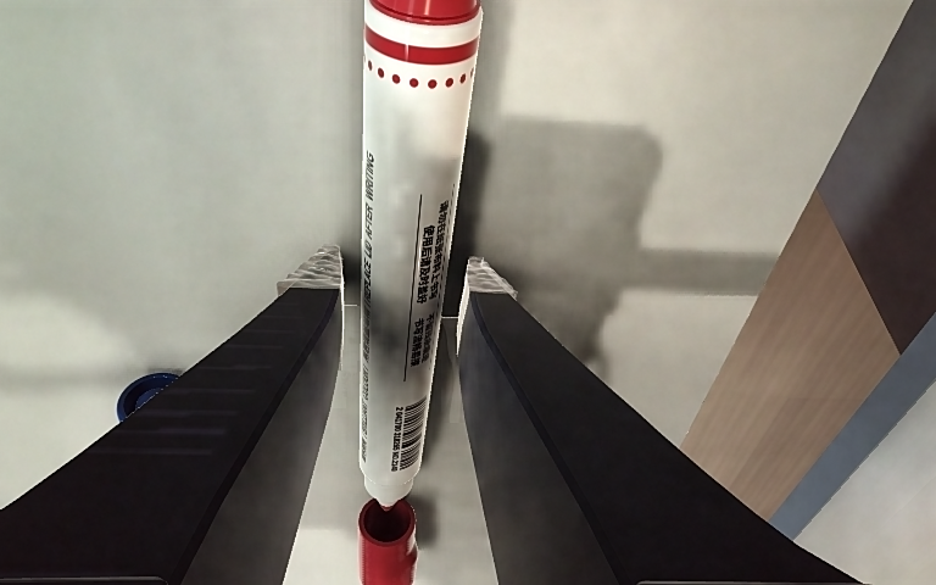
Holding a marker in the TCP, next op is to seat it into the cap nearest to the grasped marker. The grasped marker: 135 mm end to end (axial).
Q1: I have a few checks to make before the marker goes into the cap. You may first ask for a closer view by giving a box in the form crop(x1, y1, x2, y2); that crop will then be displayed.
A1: crop(340, 440, 470, 570)
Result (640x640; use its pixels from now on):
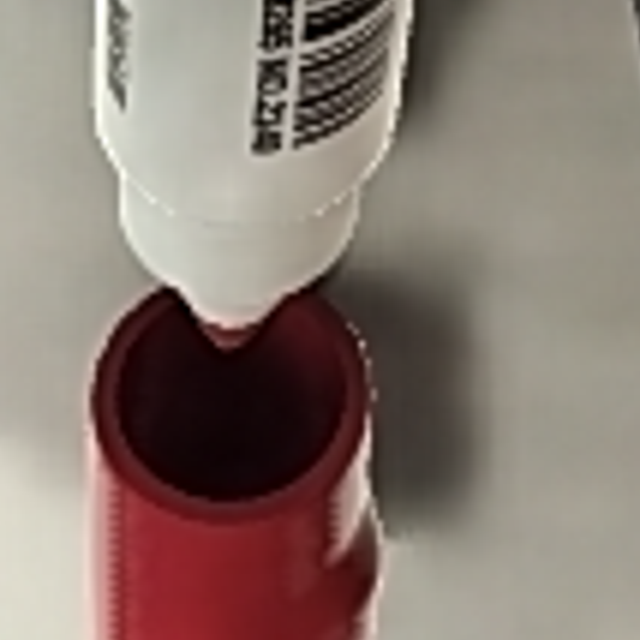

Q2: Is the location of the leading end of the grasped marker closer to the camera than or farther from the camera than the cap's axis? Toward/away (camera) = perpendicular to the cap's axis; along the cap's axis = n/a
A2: farther

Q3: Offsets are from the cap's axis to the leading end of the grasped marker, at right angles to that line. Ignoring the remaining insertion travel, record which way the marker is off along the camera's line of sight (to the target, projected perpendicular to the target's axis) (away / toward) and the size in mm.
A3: Away, 2.2 mm

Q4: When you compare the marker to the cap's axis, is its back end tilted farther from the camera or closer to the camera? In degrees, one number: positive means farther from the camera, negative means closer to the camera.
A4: -1

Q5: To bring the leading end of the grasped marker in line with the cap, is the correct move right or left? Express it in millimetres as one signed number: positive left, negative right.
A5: -0.3

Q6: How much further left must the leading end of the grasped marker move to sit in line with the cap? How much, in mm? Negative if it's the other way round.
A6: -0.3

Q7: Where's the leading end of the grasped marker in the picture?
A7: x=228, y=338

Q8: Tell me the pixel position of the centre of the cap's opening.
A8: x=231, y=392

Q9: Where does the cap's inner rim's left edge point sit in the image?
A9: x=115, y=390

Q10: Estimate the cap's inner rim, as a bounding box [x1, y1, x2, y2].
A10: [116, 288, 346, 500]

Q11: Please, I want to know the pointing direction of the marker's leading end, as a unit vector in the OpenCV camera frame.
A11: [-0.12, 0.72, 0.68]

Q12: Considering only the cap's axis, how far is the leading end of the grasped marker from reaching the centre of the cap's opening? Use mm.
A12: 1.7 mm

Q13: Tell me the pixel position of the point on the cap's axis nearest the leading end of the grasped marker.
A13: x=232, y=376
